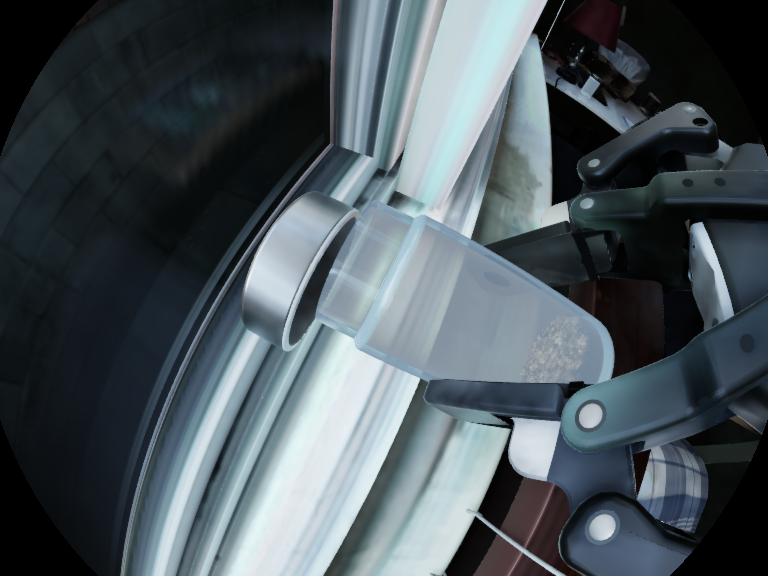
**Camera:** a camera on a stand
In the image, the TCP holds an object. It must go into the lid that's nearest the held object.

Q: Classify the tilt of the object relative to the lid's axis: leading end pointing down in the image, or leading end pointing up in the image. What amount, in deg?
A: 0 degrees
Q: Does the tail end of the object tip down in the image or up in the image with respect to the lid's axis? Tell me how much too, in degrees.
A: 0 degrees
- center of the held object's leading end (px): [347, 260]
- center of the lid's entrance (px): [324, 281]
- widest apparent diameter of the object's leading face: 134 px
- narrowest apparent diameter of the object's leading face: 19 px
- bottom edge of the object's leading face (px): [318, 319]
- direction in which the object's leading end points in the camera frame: [-0.90, -0.44, -0.03]
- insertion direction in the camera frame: [-0.89, -0.45, -0.04]
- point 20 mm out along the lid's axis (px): [387, 313]
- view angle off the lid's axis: 81 degrees
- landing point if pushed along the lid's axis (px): [338, 256]
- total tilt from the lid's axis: 1 degree
